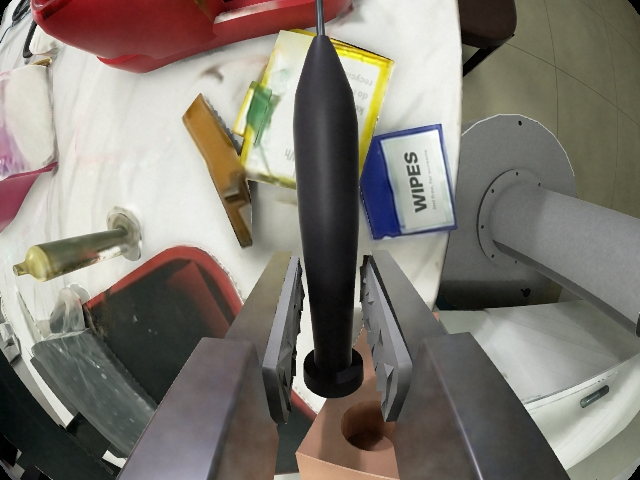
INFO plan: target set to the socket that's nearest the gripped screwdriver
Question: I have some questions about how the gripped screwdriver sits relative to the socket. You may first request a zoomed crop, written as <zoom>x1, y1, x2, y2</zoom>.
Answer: <zoom>180, 100, 560, 480</zoom>
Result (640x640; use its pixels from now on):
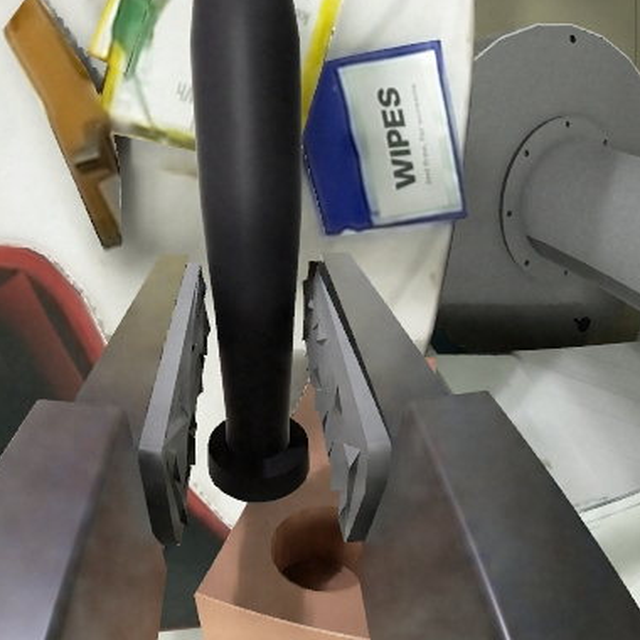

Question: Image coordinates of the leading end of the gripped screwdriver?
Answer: (258, 472)

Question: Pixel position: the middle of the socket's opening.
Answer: (326, 546)

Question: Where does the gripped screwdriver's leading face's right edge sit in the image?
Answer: (306, 474)

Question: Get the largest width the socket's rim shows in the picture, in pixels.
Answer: 111

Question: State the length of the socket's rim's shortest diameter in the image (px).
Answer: 86

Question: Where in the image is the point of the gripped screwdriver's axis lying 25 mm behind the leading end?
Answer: (256, 366)

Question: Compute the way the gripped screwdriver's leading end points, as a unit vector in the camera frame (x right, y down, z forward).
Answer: [0.05, 0.95, 0.31]

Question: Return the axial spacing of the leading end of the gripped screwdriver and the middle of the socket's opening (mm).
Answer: 21

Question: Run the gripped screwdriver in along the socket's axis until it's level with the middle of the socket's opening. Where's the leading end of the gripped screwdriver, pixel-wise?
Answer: (258, 534)

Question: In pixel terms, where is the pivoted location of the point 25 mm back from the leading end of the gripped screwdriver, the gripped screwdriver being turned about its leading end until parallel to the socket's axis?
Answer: (259, 365)

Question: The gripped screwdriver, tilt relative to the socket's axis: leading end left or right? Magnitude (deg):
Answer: 1° right

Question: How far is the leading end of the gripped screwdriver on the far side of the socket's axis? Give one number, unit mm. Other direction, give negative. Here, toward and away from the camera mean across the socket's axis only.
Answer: 2

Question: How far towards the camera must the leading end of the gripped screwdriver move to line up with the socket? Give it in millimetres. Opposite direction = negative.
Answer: 2

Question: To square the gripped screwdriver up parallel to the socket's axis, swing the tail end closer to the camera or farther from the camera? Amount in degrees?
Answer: 1° farther

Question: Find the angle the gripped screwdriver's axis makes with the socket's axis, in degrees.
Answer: 2
